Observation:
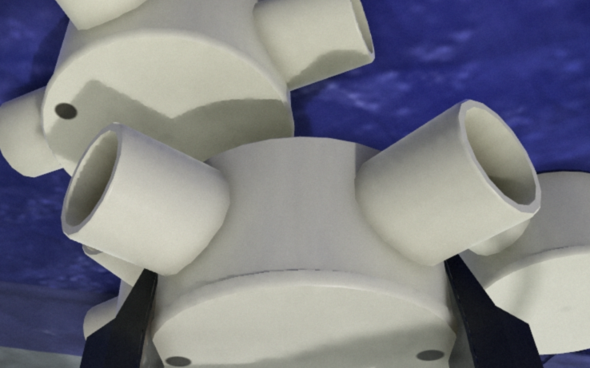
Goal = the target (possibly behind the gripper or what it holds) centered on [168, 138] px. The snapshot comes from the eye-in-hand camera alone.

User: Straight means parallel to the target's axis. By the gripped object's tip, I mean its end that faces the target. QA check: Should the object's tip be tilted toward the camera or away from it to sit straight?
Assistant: The tip should be tilted 5° away from the camera.
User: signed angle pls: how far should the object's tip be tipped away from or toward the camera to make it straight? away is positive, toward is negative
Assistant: +5°
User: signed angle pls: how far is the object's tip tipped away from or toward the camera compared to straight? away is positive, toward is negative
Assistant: -5°
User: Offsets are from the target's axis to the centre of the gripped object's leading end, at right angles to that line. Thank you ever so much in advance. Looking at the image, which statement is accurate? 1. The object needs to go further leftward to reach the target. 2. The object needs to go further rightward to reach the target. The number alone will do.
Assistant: 1
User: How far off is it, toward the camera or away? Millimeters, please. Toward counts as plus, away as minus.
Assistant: -3 mm
